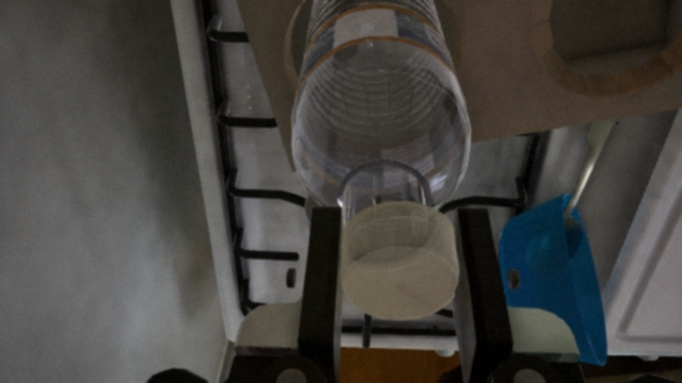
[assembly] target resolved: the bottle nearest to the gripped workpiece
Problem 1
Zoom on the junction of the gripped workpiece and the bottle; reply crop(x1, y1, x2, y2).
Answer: crop(240, 40, 550, 350)
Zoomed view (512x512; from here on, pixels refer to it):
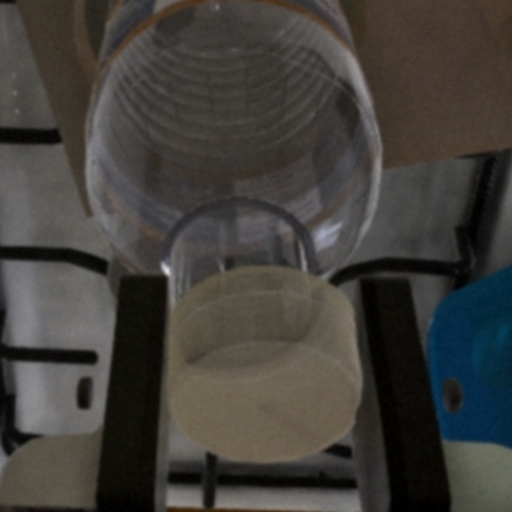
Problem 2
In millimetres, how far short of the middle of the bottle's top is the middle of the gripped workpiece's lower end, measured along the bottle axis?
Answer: 24 mm
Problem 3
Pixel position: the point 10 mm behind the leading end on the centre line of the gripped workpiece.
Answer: (264, 388)
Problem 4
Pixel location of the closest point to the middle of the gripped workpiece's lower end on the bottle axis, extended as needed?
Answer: (244, 400)
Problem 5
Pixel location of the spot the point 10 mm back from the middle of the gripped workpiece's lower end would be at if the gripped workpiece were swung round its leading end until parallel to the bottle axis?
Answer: (265, 383)
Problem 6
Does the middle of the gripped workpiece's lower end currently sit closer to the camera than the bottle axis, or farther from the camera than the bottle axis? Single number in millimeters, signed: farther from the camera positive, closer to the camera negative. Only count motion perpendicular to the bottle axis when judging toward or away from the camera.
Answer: -13
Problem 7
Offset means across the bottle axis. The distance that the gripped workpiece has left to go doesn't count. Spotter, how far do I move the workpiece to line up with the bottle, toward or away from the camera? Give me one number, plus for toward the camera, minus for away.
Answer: -13 mm
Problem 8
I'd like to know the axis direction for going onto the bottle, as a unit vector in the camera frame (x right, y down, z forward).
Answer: [0.03, -0.58, 0.81]
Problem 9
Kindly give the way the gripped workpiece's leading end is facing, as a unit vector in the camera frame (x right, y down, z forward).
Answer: [0.03, -0.66, 0.75]
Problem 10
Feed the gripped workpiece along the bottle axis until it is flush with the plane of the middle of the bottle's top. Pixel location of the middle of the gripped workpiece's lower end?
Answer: (253, 240)
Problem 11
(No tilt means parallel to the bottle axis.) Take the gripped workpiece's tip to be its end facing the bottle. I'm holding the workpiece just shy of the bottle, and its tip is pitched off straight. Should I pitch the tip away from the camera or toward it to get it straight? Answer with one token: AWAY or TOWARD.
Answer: AWAY
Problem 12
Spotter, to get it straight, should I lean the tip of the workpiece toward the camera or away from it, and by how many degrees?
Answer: Away from the camera, 5°
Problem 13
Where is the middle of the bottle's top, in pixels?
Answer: (239, 301)
